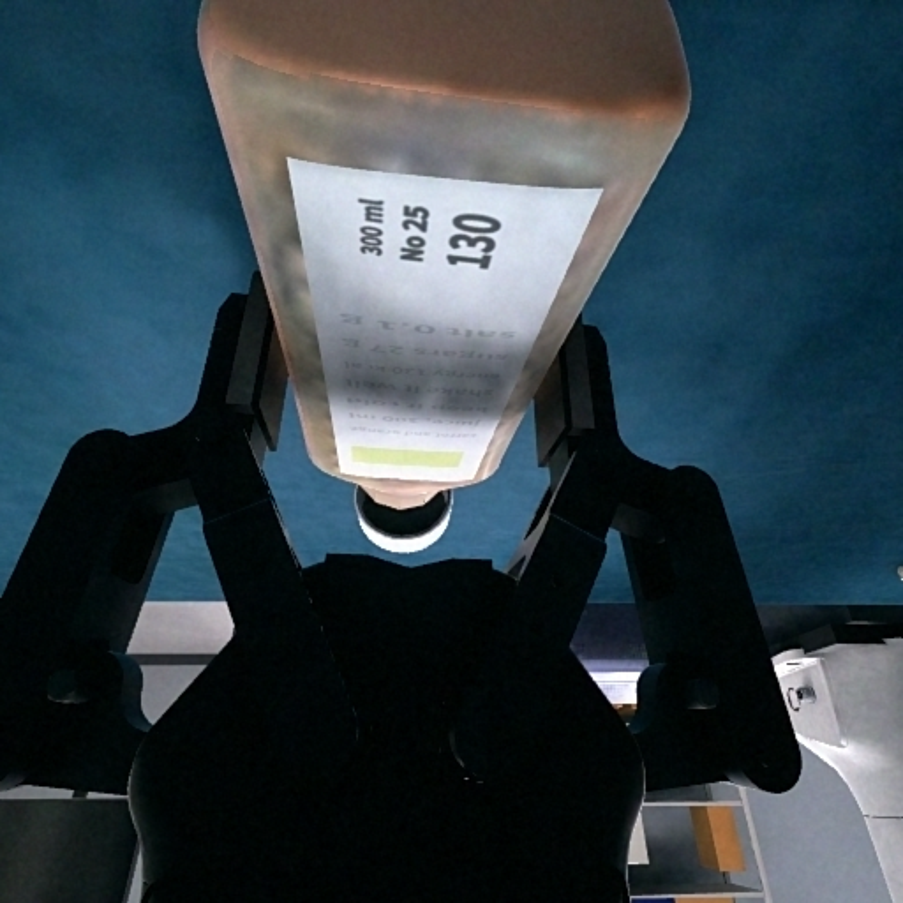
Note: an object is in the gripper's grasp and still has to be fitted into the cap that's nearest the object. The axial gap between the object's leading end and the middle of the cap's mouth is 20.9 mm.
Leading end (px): [401, 465]
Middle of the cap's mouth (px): [403, 494]
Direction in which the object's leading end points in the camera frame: [-0.13, 0.40, 0.91]
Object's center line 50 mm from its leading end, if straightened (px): [396, 384]
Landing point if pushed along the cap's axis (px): [403, 490]
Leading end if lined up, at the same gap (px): [402, 469]
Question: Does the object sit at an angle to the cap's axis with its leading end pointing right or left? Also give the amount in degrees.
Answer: Left, 4.0°
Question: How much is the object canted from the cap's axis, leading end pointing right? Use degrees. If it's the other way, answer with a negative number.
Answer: -4.0
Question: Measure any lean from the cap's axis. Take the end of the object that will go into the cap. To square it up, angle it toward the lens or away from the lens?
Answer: Toward the lens
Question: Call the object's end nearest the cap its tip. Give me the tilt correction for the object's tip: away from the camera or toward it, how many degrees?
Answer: Toward the camera, 8.5°
